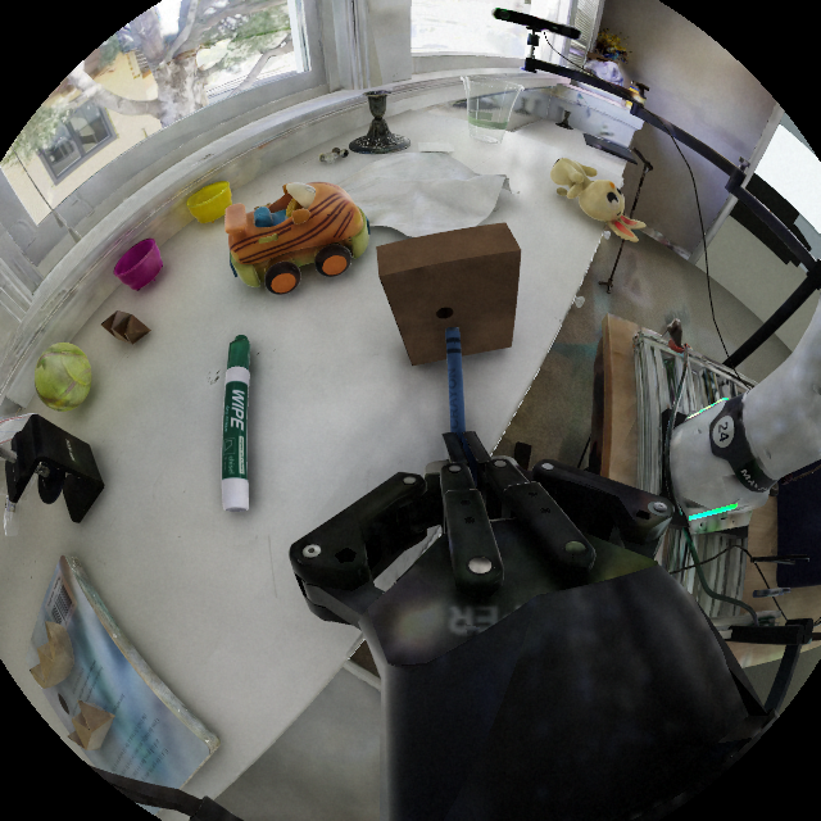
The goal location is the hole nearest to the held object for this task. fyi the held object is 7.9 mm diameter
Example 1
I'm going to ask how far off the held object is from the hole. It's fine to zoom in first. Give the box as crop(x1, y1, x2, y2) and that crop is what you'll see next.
crop(380, 280, 510, 410)
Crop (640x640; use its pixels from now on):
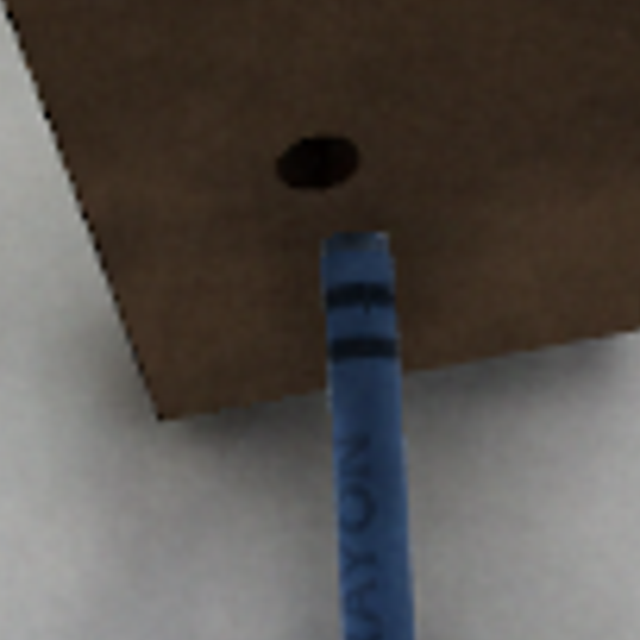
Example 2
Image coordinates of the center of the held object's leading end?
(354, 238)
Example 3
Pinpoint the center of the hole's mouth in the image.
(318, 163)
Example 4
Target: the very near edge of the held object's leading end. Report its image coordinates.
(350, 228)
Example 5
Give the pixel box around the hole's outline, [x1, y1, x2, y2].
[276, 135, 360, 191]
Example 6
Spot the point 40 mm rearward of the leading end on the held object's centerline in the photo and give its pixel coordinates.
(376, 600)
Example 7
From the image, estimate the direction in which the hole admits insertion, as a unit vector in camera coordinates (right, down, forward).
[-0.12, -0.90, 0.42]
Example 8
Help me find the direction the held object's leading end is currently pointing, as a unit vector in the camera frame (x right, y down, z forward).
[-0.04, -1.00, 0.04]
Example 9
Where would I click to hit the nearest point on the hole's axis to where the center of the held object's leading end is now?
(327, 198)
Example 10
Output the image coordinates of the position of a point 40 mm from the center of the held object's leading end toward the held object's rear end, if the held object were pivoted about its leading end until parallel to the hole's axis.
(428, 557)
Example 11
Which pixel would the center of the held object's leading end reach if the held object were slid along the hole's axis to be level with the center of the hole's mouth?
(346, 203)
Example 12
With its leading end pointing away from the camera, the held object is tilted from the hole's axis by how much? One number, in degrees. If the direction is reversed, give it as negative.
-21
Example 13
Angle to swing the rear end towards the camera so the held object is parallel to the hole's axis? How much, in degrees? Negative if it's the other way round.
21
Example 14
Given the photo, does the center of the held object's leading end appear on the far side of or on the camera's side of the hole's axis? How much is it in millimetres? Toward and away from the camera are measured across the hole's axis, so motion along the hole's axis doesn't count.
far side, 7.9 mm
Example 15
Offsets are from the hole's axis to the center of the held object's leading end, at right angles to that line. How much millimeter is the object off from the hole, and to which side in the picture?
1.9 mm to the right
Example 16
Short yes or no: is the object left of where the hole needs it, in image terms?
No
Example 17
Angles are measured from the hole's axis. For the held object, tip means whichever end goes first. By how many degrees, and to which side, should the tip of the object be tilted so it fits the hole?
9° to the left
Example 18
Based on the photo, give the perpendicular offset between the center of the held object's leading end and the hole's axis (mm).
8.1 mm
